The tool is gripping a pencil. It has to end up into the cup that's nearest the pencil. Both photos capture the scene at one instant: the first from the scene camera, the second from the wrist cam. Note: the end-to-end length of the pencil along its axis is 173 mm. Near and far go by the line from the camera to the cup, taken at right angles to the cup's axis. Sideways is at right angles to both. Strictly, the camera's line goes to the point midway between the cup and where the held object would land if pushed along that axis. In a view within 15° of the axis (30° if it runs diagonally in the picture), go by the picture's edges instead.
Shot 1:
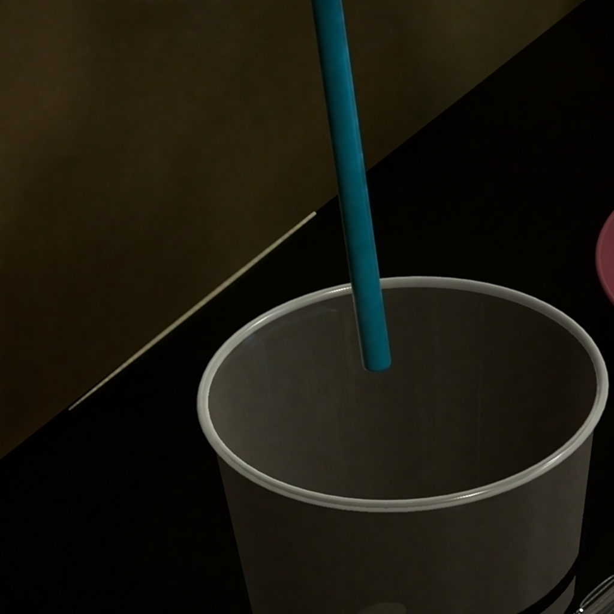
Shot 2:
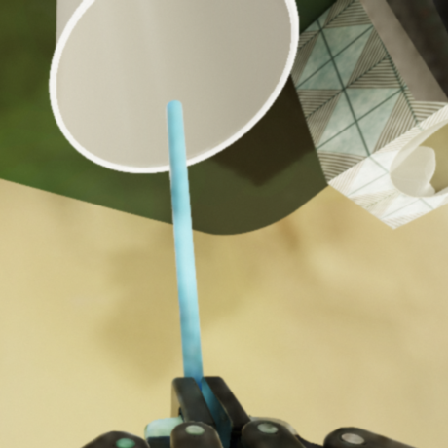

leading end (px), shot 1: (377, 367)
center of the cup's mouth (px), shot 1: (401, 381)
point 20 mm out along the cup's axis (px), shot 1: (396, 310)
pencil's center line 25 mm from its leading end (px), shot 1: (364, 272)
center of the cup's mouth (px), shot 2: (170, 85)
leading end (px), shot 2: (173, 105)
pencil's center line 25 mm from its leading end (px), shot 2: (177, 156)
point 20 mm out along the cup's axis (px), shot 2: (179, 122)
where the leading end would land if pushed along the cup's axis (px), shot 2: (171, 96)
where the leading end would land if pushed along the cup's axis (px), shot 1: (378, 384)
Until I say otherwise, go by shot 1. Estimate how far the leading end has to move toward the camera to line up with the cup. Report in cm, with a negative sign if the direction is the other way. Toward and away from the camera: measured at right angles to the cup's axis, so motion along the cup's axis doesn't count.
-0.06
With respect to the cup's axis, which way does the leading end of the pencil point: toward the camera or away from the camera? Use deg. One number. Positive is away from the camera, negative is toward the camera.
-6
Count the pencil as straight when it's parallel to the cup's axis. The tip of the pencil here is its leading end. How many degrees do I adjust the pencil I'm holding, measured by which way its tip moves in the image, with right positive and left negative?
-4°
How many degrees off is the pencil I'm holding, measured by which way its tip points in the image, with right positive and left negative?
4°
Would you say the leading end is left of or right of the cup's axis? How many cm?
left, 0.55 cm
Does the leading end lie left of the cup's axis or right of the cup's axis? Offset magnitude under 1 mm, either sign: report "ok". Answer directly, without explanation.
left
